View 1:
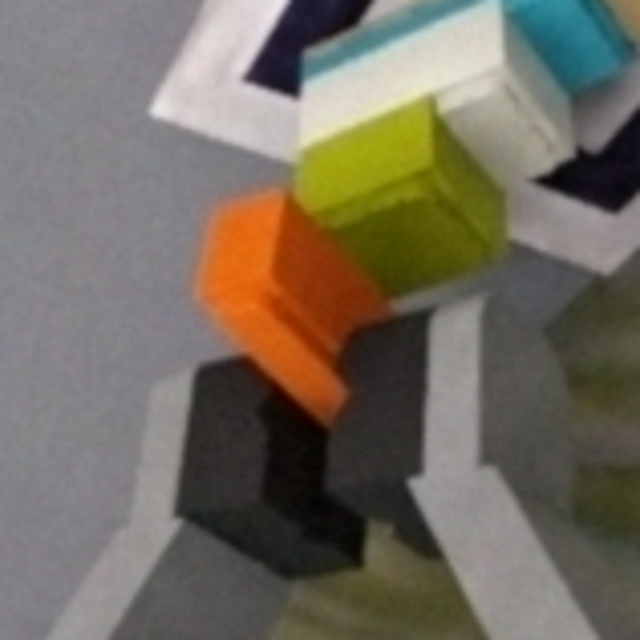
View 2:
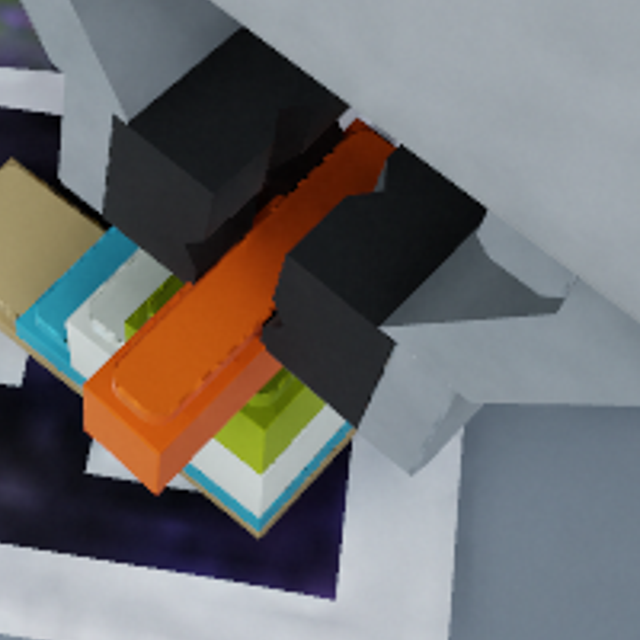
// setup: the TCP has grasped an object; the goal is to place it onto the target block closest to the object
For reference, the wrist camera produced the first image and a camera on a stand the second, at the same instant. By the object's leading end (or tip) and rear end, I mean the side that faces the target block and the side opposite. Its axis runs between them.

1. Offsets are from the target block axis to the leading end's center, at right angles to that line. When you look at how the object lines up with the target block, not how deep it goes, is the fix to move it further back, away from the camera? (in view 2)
Yes
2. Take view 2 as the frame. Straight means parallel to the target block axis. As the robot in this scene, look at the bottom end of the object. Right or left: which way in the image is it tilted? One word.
left
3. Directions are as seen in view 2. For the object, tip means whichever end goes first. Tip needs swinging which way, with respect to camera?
Toward the camera.
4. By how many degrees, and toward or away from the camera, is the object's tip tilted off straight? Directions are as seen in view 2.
4 degrees, away from the camera.
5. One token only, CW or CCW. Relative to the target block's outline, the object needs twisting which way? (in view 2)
CCW
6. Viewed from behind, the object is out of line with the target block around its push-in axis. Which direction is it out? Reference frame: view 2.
Clockwise
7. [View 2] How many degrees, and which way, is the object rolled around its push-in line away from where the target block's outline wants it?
2° clockwise.
